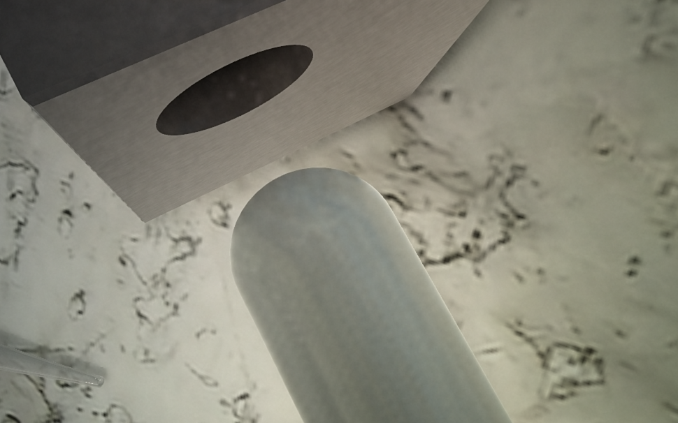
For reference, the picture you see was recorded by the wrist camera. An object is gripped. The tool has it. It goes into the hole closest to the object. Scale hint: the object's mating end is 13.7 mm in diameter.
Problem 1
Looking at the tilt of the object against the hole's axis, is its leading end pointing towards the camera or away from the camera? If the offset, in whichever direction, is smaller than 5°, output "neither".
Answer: neither

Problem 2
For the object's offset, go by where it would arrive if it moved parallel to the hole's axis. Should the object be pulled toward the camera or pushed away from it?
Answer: pushed

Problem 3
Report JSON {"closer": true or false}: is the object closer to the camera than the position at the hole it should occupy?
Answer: {"closer": true}

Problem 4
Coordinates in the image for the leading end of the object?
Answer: x=278, y=179

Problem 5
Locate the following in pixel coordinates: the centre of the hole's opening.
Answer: x=236, y=92

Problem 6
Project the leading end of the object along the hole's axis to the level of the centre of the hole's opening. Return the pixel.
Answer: x=226, y=80

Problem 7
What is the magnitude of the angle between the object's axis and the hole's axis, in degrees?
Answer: 3
